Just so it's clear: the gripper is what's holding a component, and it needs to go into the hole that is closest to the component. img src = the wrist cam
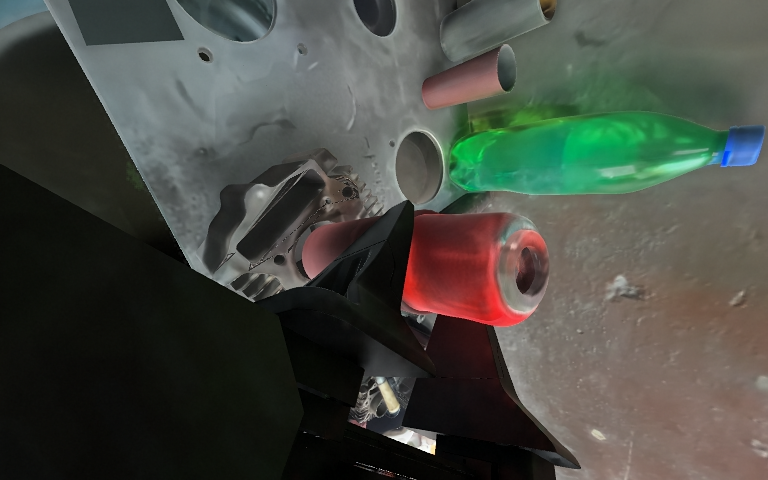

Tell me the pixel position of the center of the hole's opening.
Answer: (326, 253)
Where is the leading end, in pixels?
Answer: (333, 255)
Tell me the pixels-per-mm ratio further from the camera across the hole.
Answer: 1.2
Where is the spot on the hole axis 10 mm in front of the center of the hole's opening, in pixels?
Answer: (333, 255)
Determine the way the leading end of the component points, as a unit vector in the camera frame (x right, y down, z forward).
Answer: [-0.59, 0.02, 0.80]
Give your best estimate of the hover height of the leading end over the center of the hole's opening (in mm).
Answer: 9
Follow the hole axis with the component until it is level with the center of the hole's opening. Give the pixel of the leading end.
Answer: (326, 253)
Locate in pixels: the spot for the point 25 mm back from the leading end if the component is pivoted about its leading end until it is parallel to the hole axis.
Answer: (352, 262)
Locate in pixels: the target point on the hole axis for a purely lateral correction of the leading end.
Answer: (332, 255)
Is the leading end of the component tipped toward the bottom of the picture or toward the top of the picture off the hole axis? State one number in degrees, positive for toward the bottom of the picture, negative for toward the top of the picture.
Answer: 7
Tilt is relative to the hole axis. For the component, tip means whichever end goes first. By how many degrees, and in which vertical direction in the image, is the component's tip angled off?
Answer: 7° down
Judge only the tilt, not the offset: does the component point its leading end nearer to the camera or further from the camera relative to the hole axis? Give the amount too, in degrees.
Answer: 8° further
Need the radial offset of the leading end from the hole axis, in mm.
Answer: 1
